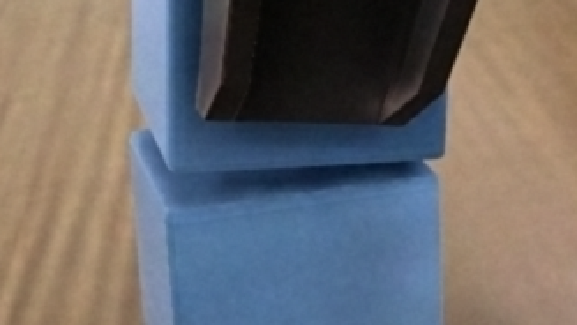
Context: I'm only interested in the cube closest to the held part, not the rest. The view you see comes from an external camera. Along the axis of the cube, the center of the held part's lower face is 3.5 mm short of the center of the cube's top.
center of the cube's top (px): (274, 147)
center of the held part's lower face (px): (278, 122)
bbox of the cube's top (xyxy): [127, 94, 442, 212]
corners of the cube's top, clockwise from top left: (127, 126), (366, 94), (442, 172), (162, 212)
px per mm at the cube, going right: 9.1
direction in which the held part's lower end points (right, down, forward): [-0.02, 0.96, 0.28]
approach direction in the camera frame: [0.08, 0.95, 0.29]
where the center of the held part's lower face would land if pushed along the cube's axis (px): (281, 153)

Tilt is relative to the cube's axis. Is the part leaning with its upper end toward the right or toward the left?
Its upper end is leaning toward the right.

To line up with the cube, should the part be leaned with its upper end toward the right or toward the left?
Its upper end should be leaned toward the left.

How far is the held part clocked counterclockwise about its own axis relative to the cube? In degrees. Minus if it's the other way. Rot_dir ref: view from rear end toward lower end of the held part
0.6

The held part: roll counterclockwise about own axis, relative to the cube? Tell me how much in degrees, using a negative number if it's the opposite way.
0.6

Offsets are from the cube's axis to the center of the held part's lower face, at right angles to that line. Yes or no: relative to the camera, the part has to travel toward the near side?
No

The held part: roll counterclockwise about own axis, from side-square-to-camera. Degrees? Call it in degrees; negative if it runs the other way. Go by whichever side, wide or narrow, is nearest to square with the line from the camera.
13.2
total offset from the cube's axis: 2 mm
